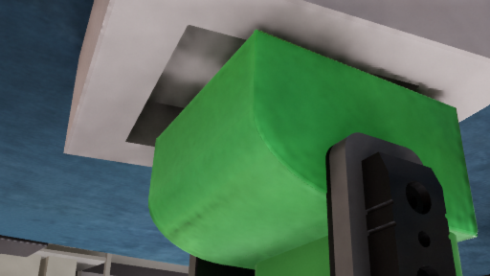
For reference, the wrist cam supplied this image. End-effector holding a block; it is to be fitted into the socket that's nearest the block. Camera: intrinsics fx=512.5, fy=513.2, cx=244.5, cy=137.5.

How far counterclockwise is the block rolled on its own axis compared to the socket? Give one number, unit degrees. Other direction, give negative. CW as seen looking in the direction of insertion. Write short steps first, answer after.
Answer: Across its leading end, its midline runs from (196, 93) to (376, 149)
Matched to the socket, that would run from (192, 98) to (382, 146)
So it's rolled about 5° clockwise
Answer: -5
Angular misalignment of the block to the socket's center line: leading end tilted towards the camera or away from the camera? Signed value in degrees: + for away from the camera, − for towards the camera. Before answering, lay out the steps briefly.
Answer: Leading end at (294, 123)
30 mm back along its center line: (296, 223)
If it were straight, that would be at (300, 224)
The difference has a component of 0.8 px towards the camera
At about 1.09 px/mm, that's 0.8 / 1.09 = 0.7 mm
Its tail end leans asin(0.7 / 30) = 1° that way, so its leading end points away from the camera
Answer: 1
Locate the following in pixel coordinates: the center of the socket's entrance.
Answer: (258, 116)
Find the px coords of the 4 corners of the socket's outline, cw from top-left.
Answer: (188, 24), (420, 86), (300, 171), (125, 141)
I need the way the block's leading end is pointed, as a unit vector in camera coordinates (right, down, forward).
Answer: [0.03, -0.89, 0.46]
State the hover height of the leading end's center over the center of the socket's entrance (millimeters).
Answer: 3.3
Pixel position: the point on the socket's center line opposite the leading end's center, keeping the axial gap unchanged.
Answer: (258, 126)
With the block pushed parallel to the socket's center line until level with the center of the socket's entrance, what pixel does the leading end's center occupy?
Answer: (294, 114)
